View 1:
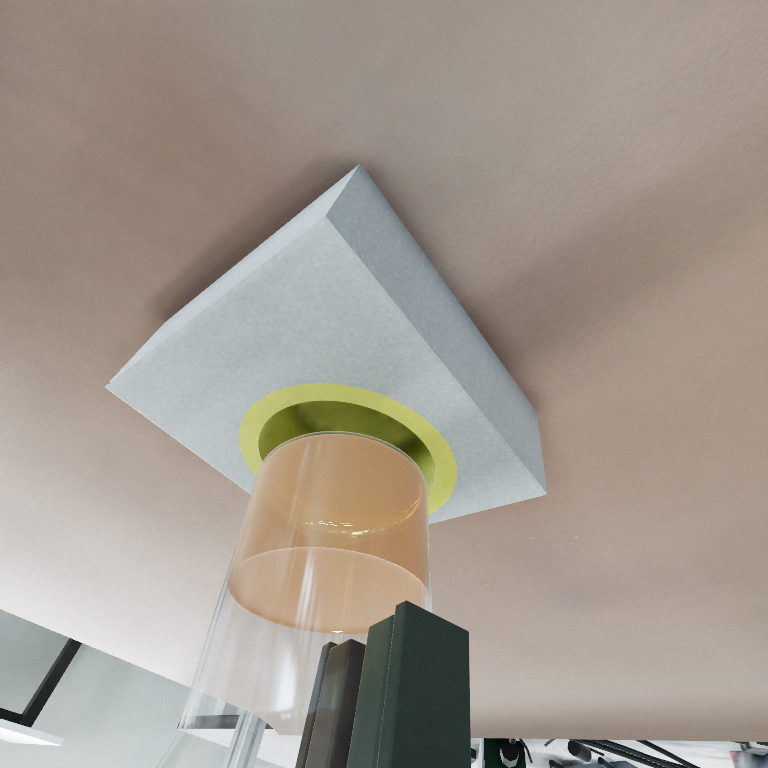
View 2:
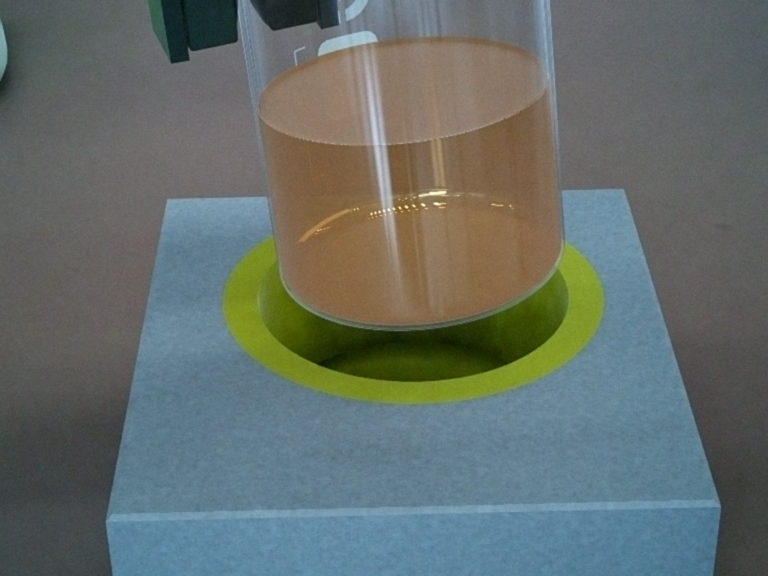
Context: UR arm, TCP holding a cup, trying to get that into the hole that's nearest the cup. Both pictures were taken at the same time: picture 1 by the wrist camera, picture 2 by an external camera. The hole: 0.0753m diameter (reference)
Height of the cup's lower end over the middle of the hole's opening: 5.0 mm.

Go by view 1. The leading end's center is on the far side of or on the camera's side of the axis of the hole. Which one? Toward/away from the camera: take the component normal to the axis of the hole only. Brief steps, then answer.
View 1: leading end at (343, 481), hole at (345, 466)
View 2: leading end at (422, 267), hole at (412, 292)
Let g be the gap along the axis, d the offset away from view 1's camera, and s the offset to the right in view 1
s ≈ 0.8 mm
In view 1 it looks 6.4 mm out along the axis: 0.81 g + 0.59 d = 6.4
In view 2 it looks 2.5 mm across the axis (right is positive): 0.75 d - 0.67 s = 2.5
Solving: g = 5.0 mm, d = 4.0 mm
=> far side
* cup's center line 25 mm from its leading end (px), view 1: (336, 537)
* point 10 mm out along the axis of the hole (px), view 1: (340, 485)
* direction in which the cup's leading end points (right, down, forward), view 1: [0.04, -0.67, 0.74]
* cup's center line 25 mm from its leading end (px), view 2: (412, 173)
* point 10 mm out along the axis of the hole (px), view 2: (412, 257)
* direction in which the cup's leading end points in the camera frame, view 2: [0.11, 0.88, 0.46]
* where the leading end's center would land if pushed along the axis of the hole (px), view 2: (422, 285)
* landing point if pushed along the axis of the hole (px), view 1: (346, 472)
